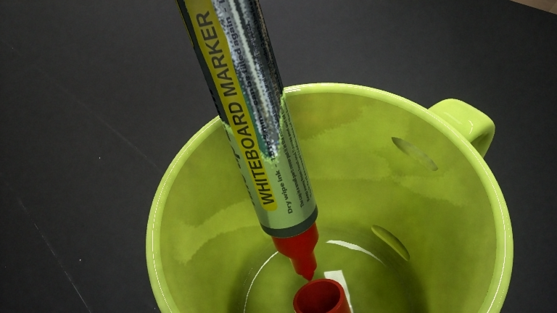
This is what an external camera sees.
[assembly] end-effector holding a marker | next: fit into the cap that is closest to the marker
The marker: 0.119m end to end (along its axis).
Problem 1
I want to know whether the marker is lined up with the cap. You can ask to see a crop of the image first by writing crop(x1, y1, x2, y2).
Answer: crop(250, 183, 380, 313)
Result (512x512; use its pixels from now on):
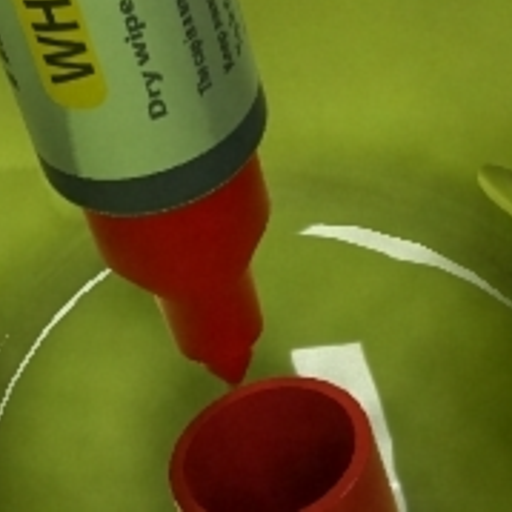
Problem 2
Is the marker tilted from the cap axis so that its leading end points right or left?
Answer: Left
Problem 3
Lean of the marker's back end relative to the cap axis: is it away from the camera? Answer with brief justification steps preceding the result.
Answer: Leading end at [235, 380]
30 mm back along its center line: [144, 104]
If it were straight, that would be at [125, 87]
The difference has a component of 20.8 px toward the camera
At about 6.51 px/mm, that's 20.8 / 6.51 = 3.2 mm
Its back end leans asin(3.2 / 30) = 6° that way, so its leading end points away from the camera
So: No
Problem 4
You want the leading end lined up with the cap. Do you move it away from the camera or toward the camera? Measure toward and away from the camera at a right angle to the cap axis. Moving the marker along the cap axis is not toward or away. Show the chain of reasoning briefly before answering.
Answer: Leading end at [235, 380], cap at [268, 450]
Gap along the axis ≈ 6.8 mm
Pushed straight in, it lands at [258, 440]
Its miss has a component of 13.0 px away from the camera
Scale that way ≈ 8.27 px/mm
Offset = 13.0 / 8.27 = 1.6 mm
So: Toward
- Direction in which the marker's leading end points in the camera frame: [0.27, 0.84, 0.48]
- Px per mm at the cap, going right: 11.8
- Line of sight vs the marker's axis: 44 degrees
